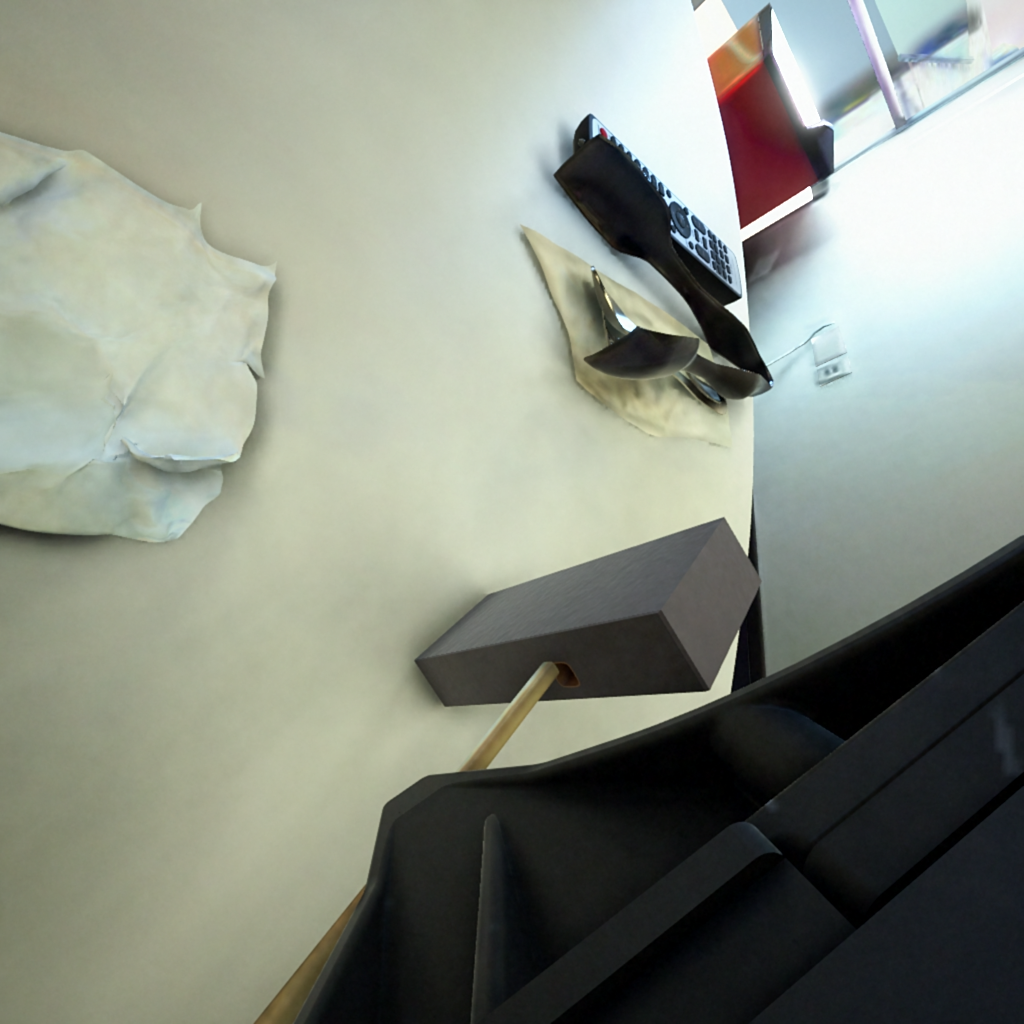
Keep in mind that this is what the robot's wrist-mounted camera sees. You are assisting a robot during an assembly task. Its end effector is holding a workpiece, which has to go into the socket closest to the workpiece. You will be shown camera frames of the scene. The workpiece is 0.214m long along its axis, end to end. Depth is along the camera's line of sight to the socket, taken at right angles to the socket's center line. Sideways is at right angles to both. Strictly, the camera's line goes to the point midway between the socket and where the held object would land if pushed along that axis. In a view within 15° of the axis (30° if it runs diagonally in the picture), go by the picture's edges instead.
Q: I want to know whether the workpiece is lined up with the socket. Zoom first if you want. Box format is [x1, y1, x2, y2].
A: [480, 610, 610, 740]
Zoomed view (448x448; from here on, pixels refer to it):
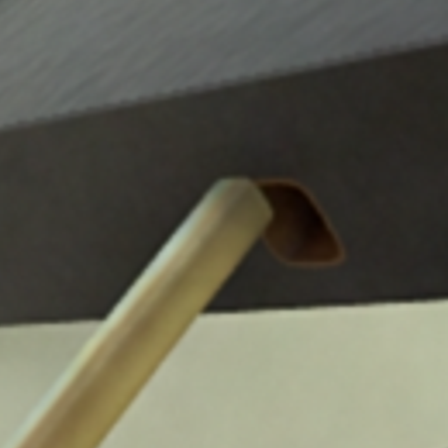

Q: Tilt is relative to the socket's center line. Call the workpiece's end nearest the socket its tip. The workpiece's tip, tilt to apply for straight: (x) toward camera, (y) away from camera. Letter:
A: y

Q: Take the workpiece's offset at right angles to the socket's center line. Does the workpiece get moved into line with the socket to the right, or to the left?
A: right

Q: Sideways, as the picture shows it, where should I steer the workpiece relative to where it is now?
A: Further right

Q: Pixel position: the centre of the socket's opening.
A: [290, 223]

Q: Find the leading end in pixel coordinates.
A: [246, 197]

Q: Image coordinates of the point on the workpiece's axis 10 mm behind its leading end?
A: [174, 290]

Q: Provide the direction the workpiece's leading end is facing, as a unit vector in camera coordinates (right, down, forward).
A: [0.59, -0.49, 0.64]

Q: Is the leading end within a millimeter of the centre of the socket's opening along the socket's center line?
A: Yes

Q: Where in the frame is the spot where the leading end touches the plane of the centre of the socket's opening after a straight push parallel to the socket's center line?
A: [251, 191]
